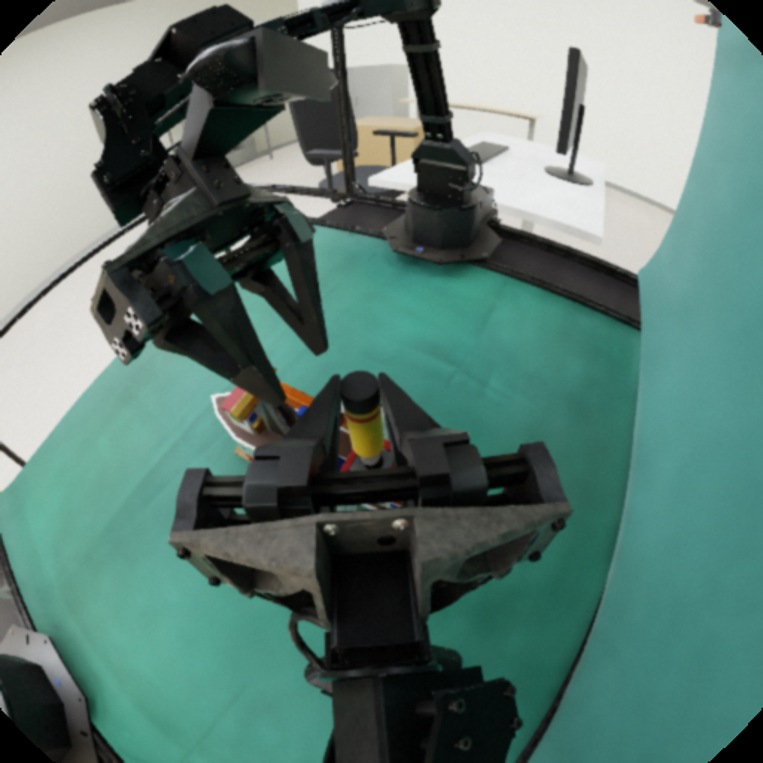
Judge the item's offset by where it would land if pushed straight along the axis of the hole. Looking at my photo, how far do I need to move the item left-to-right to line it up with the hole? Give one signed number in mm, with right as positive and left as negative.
+2 mm

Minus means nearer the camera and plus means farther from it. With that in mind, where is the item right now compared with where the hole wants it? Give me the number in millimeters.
+2 mm

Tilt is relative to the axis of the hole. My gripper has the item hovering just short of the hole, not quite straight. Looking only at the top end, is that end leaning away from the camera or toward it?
Away from the camera.

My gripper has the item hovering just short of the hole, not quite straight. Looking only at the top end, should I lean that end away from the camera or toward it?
Toward the camera.

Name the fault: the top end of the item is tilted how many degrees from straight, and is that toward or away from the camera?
3 degrees away from the camera
